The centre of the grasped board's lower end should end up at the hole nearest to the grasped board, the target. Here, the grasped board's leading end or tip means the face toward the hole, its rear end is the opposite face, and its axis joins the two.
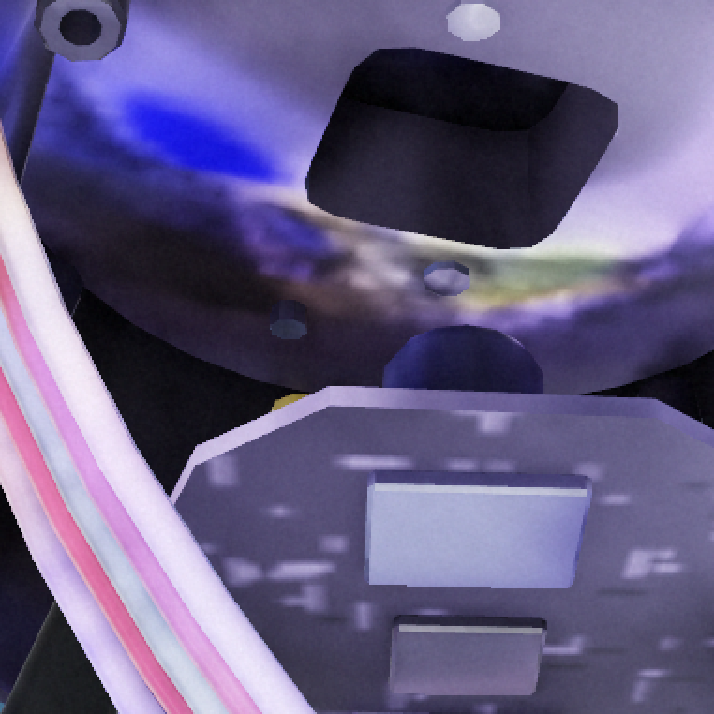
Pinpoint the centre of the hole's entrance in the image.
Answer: (458, 154)

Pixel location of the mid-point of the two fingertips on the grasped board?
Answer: (467, 542)

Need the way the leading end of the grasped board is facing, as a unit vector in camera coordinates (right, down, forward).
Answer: [-0.02, -0.84, 0.55]

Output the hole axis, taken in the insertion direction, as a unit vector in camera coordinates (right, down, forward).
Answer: [-0.02, -0.84, 0.55]

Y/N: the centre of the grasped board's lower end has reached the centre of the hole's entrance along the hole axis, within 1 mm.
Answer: no

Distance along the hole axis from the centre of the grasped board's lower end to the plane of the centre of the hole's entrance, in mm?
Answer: 16 mm

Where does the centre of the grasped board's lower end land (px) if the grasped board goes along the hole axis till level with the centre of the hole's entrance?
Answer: (461, 194)

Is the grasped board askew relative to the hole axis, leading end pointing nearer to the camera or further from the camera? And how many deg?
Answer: 0°

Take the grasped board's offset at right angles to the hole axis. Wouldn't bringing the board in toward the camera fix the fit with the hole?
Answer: Yes

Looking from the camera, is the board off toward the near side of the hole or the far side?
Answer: Far side
